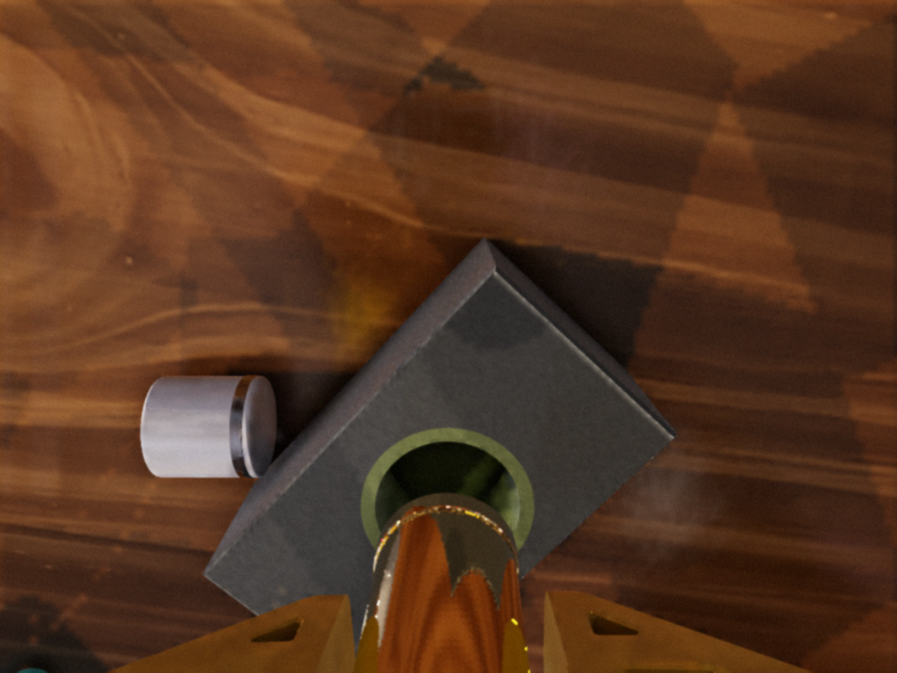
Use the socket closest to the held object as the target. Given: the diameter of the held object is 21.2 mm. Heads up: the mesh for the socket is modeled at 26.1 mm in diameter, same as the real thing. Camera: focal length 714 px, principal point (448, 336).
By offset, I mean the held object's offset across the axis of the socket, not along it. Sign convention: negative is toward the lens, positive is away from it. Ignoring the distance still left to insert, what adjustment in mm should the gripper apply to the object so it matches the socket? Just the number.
3.5

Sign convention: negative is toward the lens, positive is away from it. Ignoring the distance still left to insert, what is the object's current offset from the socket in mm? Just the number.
-3.5
